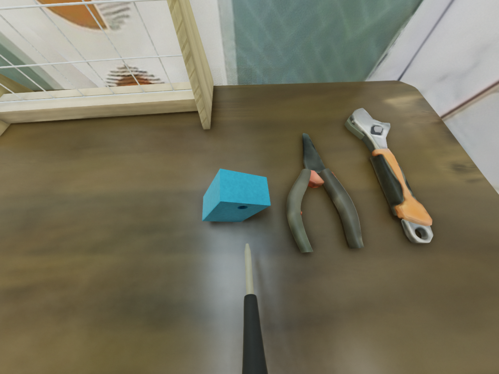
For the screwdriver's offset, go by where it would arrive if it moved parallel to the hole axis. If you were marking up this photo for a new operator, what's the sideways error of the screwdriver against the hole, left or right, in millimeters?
Right, 1.6 mm
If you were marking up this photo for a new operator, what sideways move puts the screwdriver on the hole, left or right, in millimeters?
Left, 1.6 mm
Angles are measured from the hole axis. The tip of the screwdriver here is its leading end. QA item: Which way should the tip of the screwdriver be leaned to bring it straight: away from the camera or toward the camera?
The tip should be leaned 26° toward the camera.
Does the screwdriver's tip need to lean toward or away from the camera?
It needs to lean toward the camera.
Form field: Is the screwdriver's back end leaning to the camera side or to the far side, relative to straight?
The back end leans 26° to the camera side.
